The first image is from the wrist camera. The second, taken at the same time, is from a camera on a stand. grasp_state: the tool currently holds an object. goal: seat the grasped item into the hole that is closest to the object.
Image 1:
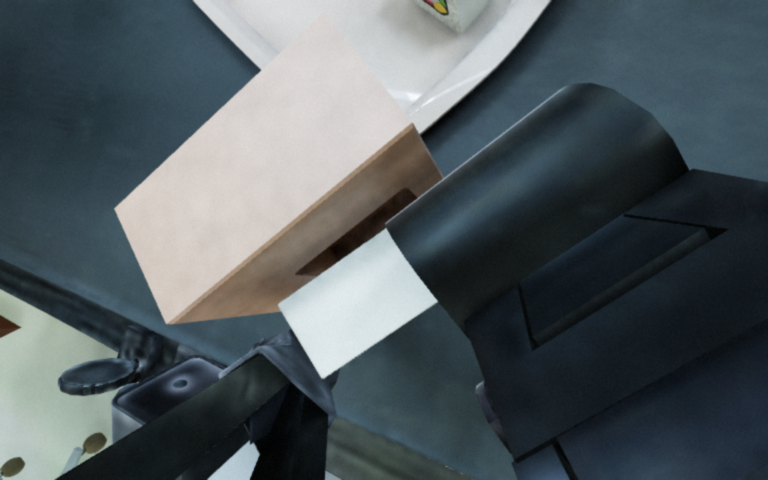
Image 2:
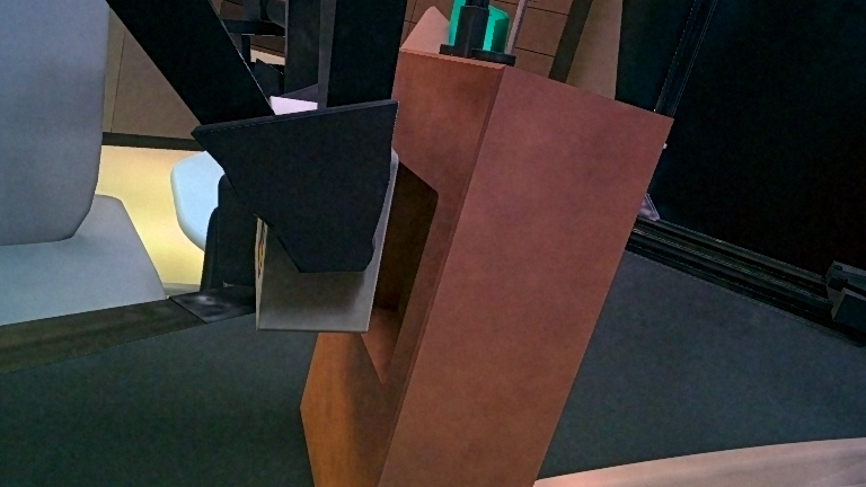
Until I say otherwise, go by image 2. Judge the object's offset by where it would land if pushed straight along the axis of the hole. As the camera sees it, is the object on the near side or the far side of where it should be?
the far side

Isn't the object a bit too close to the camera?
No
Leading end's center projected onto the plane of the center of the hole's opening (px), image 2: (385, 218)
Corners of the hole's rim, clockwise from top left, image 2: (387, 150), (440, 194), (383, 387), (347, 302)

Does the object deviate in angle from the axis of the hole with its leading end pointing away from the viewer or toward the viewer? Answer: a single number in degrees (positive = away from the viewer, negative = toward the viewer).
-3

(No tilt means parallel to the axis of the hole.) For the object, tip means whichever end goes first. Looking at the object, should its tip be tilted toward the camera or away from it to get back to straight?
away
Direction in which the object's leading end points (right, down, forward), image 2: [0.94, 0.07, 0.32]
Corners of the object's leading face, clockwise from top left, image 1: (274, 304), (397, 217), (412, 233), (323, 294)
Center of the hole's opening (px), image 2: (385, 257)
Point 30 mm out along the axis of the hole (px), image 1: (428, 323)
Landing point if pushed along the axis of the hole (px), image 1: (346, 252)

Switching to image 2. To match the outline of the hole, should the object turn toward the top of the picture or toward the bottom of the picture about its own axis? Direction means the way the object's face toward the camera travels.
Up

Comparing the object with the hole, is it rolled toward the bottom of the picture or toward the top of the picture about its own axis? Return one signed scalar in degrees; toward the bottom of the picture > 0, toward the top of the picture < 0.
+6
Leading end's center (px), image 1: (353, 263)

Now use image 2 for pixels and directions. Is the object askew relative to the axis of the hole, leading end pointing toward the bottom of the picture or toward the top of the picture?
Up

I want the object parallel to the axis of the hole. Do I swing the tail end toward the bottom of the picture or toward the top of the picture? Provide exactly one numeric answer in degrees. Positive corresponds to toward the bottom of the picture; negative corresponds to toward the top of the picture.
-6

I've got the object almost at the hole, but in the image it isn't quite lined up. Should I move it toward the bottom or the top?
bottom

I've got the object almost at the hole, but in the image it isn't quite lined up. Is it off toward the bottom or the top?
top
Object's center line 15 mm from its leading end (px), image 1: (382, 306)
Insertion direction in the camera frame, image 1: [-0.54, -0.79, 0.27]
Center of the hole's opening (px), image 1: (372, 240)
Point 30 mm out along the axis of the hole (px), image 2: (237, 233)
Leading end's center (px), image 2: (367, 214)

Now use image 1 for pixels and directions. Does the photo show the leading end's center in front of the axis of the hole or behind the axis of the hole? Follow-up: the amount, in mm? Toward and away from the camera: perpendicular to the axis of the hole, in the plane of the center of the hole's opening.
4.7 mm in front
